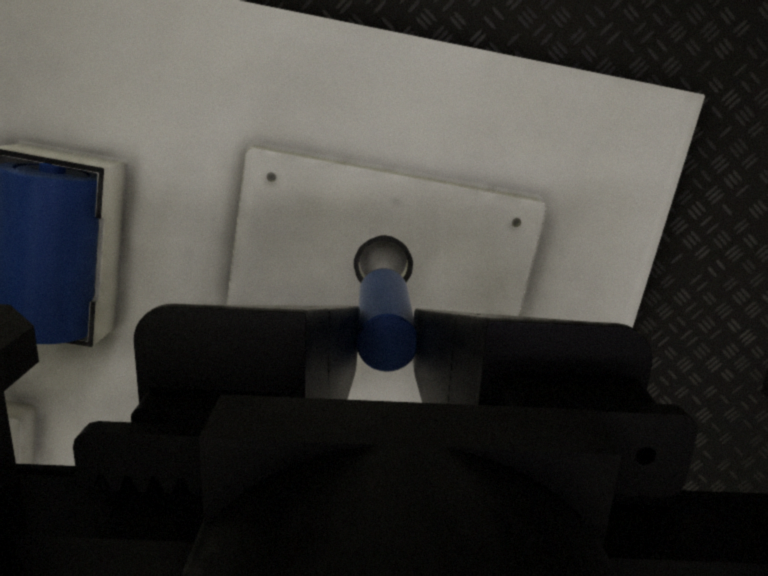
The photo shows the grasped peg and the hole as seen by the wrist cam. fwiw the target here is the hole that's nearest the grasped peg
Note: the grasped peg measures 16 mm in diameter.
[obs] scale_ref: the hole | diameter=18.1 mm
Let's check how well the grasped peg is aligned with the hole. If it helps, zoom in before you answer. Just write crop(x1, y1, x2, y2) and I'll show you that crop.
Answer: crop(310, 180, 490, 360)
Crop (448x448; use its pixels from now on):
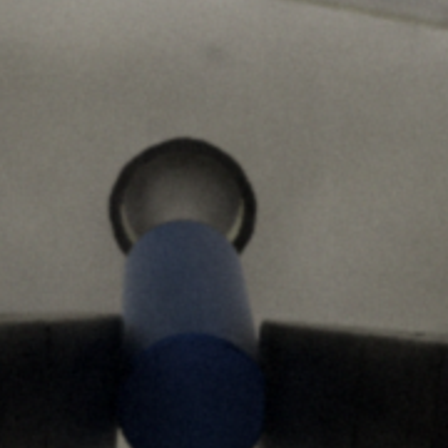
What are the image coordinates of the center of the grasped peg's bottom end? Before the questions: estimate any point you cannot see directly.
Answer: (183, 276)
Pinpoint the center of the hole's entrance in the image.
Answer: (182, 211)
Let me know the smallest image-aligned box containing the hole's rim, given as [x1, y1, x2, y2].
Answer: [121, 151, 243, 269]
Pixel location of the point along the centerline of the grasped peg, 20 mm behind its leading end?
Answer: (186, 322)
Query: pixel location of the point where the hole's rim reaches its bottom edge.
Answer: (182, 270)
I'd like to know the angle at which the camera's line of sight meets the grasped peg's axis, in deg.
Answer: 16°
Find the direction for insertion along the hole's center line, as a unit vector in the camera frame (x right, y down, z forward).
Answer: [-0.01, -0.28, 0.96]
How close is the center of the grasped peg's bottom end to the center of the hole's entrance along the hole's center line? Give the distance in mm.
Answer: Can't tell exactly from nearly end-on: probably 16 to 40 mm. A side view would help.
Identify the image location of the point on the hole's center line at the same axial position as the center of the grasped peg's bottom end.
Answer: (184, 258)
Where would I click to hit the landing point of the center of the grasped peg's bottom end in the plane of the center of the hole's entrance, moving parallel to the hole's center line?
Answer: (181, 227)
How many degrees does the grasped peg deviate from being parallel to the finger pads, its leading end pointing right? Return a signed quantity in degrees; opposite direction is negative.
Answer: -1
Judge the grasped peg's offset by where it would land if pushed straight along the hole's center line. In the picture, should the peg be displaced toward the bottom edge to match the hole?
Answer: No
